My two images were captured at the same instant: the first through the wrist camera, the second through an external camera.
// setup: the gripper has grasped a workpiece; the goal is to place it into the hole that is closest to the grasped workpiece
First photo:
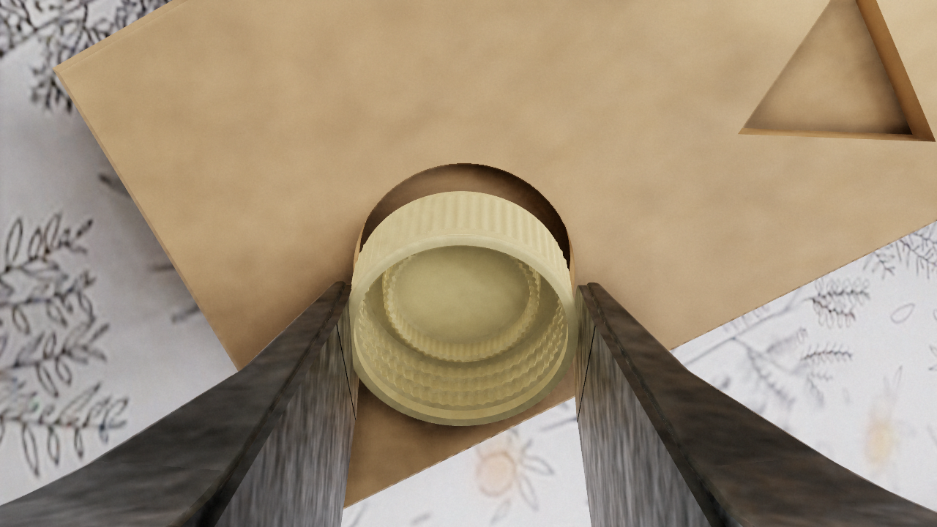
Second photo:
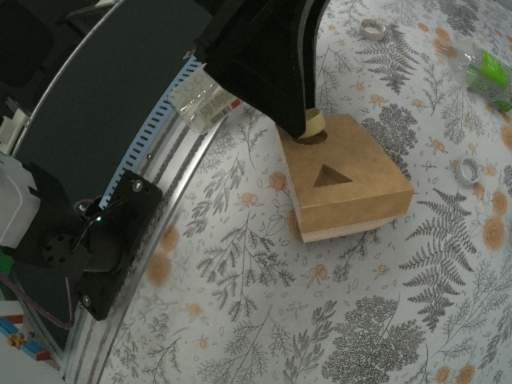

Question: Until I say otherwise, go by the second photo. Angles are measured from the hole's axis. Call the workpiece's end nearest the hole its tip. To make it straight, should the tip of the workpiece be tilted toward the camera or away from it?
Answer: The tip should be tilted 4° away from the camera.

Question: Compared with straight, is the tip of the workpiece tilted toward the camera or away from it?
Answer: The tip is tilted 4° toward the camera.

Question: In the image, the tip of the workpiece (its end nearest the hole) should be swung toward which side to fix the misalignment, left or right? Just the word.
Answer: left

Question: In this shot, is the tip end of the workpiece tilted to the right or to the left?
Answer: It's tilted to the right.
